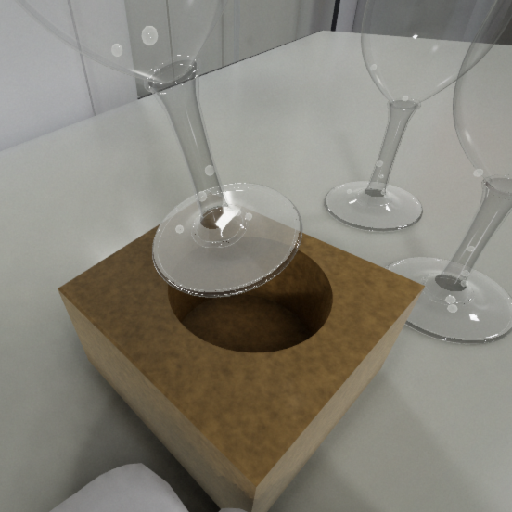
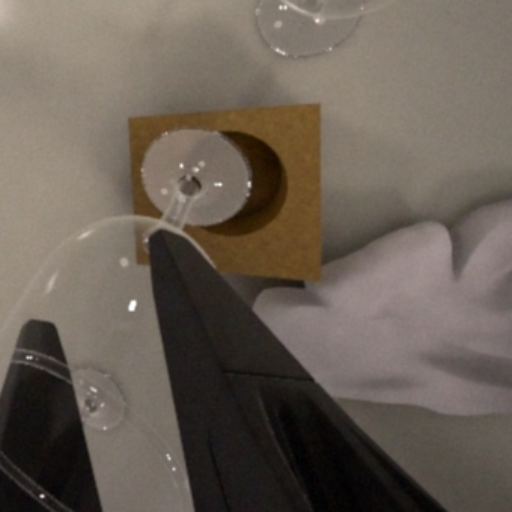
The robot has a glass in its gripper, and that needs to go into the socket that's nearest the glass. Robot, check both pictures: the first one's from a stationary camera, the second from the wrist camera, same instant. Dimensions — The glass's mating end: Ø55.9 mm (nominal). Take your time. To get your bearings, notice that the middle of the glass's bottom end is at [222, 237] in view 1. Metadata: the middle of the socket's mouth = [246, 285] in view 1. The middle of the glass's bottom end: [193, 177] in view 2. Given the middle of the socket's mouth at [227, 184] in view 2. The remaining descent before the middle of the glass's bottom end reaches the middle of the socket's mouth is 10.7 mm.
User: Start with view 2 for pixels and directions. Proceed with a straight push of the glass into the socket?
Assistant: No. Swing the glass's back end 2° right and 15° up in the image, pivoting on its leading end. Move the glass 0.016 m right and 0.005 m down in the image. Then push it straight in.
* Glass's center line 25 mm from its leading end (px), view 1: [207, 187]
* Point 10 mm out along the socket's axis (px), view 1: [247, 265]
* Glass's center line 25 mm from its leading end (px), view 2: [183, 198]
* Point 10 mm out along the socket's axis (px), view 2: [226, 187]
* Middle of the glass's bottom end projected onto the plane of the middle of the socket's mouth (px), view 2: [196, 173]
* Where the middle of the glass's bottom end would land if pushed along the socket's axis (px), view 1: [222, 258]

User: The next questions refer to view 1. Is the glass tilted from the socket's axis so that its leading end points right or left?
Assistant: Right
